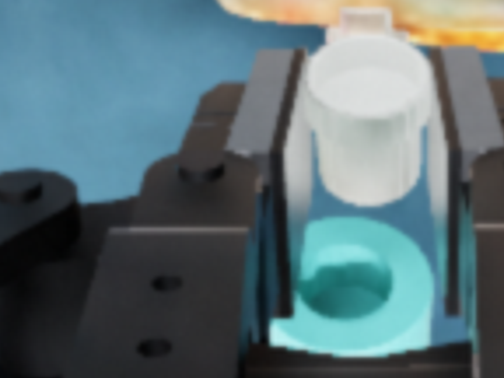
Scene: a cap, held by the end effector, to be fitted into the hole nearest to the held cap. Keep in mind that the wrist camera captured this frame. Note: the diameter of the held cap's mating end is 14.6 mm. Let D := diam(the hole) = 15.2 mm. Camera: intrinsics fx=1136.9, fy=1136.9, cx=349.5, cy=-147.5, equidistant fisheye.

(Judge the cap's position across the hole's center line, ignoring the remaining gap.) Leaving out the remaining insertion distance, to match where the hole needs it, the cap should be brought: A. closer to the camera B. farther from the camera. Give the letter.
A
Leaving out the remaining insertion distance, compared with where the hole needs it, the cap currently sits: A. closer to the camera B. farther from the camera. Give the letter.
B
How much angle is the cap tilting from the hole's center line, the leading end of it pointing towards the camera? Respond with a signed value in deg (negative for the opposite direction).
0.3
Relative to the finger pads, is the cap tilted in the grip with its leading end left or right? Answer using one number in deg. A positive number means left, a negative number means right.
0.0
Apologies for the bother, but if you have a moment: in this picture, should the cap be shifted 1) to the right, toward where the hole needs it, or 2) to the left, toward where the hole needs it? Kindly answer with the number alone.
2
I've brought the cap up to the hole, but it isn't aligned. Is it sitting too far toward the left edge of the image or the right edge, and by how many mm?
The right edge, 4 mm
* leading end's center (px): [369, 169]
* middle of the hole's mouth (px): [344, 281]
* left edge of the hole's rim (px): [296, 281]
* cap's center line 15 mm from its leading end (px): [367, 95]
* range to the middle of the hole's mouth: 18.3 cm
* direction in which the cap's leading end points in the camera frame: [0.03, 0.86, 0.52]
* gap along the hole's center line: 23 mm
